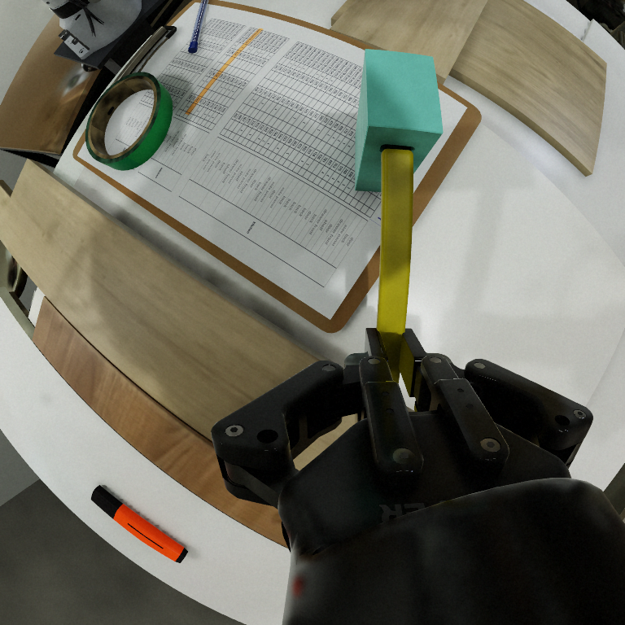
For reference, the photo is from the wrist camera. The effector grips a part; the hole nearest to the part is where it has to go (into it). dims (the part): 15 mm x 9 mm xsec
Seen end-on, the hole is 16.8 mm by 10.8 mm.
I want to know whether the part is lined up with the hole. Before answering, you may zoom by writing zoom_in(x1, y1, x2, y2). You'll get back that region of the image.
zoom_in(310, 110, 460, 260)
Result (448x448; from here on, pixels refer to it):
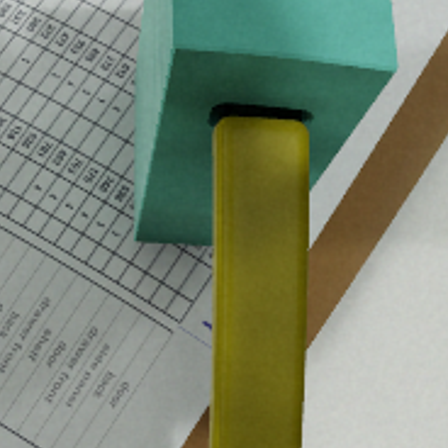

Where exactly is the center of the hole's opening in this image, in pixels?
(260, 119)

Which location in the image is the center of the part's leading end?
(260, 120)

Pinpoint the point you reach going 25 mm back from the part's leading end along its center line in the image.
(260, 270)

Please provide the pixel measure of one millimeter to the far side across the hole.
2.5

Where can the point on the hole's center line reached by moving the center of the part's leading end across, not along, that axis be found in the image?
(260, 125)

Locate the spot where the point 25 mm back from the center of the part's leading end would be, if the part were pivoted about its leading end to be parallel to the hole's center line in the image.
(263, 265)

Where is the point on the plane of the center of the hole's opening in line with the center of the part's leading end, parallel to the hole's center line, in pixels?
(260, 113)

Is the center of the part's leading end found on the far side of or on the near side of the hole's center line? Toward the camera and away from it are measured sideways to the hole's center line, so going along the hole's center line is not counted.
near side

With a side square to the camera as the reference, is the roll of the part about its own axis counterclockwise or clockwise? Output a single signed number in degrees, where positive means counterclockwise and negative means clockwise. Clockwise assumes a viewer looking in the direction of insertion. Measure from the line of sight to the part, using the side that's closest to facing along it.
-10

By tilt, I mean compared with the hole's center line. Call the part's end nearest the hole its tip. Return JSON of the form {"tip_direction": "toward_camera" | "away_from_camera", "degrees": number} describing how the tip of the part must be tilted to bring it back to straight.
{"tip_direction": "away_from_camera", "degrees": 14}
